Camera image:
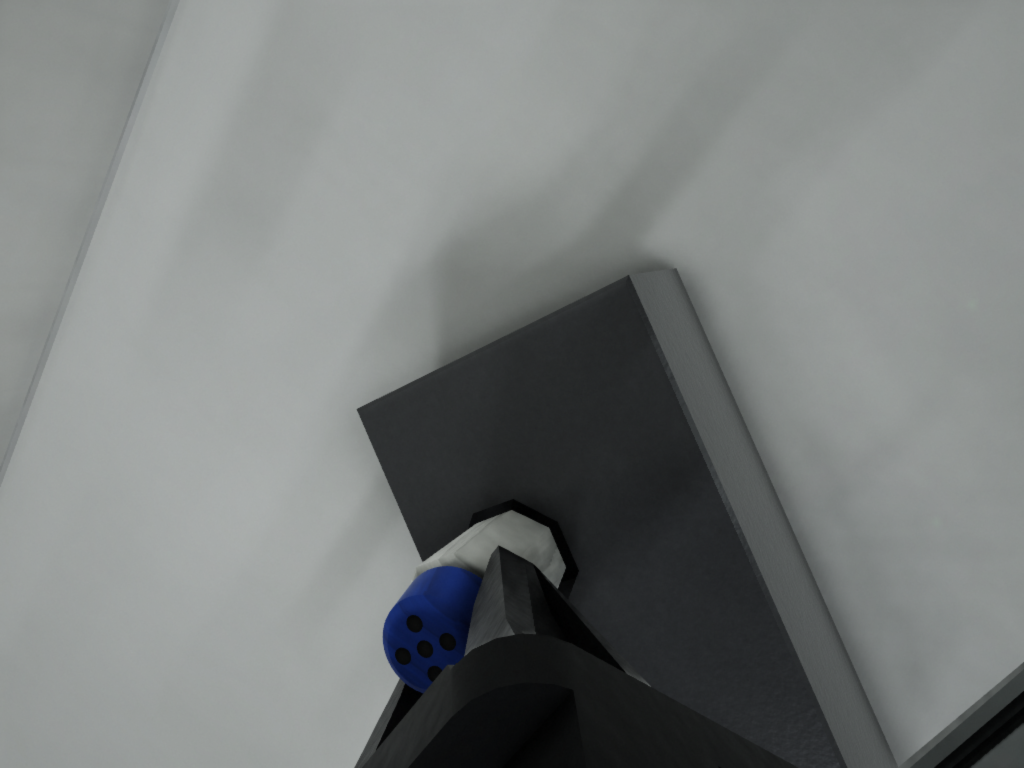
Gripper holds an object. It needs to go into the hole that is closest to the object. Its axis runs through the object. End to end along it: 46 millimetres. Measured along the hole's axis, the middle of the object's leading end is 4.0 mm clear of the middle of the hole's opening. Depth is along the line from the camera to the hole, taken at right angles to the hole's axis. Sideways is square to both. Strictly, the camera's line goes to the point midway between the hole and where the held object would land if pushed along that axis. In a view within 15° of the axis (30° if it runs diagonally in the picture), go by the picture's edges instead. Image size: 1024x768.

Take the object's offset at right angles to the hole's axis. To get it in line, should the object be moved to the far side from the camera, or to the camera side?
To the far side from the camera, 2.8 mm.

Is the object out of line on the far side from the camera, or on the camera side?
On the camera side, 2.8 mm.

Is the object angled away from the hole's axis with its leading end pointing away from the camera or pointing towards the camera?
away
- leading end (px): (515,560)
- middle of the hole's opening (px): (517,562)
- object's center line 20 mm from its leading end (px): (482,593)
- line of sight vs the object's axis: 26.7°
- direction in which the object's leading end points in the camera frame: [0.33, -0.10, 0.94]
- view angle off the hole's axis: 34.5°
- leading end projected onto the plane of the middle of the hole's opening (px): (523,554)
